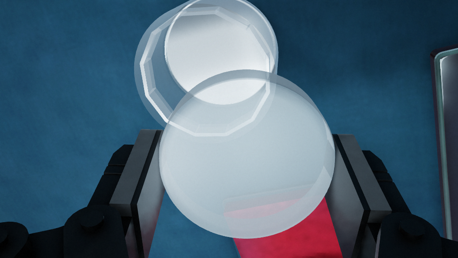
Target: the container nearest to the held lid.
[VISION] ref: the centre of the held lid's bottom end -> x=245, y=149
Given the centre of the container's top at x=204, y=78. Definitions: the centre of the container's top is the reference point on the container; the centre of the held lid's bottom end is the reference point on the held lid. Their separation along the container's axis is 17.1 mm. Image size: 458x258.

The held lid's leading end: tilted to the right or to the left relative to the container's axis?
Left
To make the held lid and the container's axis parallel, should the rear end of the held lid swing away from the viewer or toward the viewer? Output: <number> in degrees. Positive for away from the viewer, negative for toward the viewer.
6
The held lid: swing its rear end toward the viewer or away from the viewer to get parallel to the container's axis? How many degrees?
Away, 6°
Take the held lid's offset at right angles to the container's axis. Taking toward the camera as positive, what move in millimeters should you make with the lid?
11.9 mm
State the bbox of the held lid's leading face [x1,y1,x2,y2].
[164, 69, 326, 218]
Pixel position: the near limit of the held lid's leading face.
x=276, y=74
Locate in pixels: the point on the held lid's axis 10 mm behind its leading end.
x=246, y=162
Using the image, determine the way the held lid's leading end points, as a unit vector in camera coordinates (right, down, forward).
[0.02, -0.35, 0.93]
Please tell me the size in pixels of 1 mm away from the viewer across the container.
2.6
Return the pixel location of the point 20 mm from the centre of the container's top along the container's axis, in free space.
x=192, y=97
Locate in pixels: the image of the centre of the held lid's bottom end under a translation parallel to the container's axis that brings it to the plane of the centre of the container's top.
x=250, y=128
